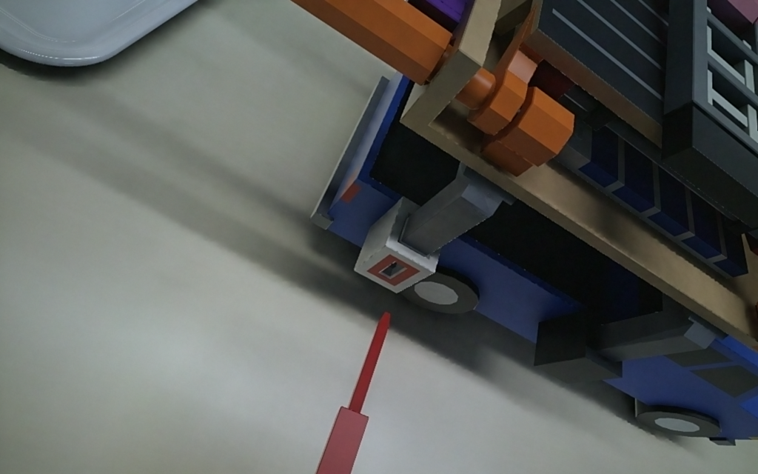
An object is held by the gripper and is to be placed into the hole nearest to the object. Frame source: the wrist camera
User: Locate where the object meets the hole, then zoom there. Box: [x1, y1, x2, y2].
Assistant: [290, 220, 480, 410]
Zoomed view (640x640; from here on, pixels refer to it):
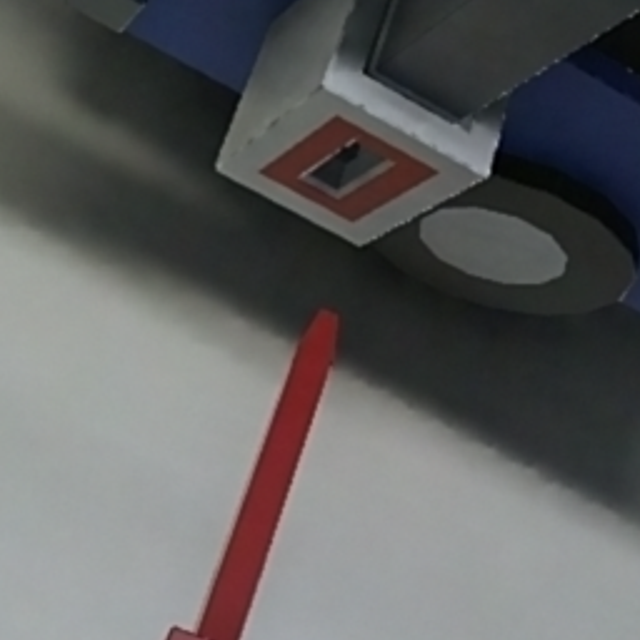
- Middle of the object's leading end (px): [325, 320]
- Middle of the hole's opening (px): [345, 171]
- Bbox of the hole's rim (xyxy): [302, 143, 391, 198]
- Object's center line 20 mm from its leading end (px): [263, 494]
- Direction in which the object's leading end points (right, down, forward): [0.32, -0.80, 0.51]
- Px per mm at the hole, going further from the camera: 4.0

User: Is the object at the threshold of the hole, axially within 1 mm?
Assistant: No
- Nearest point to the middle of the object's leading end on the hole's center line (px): [293, 318]
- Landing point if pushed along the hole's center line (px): [376, 171]

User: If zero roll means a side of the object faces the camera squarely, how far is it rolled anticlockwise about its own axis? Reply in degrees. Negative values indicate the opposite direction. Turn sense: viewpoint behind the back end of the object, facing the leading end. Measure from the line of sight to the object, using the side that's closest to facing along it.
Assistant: -3

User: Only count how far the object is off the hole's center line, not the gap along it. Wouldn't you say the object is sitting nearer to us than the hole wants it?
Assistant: Yes

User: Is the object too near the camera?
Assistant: Yes

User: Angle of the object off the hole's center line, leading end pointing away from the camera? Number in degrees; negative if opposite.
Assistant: -1

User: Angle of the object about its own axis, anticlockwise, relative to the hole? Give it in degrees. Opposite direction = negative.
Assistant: +18

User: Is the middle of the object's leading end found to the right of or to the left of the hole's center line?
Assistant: Right

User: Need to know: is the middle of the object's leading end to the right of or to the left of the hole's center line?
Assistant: Right
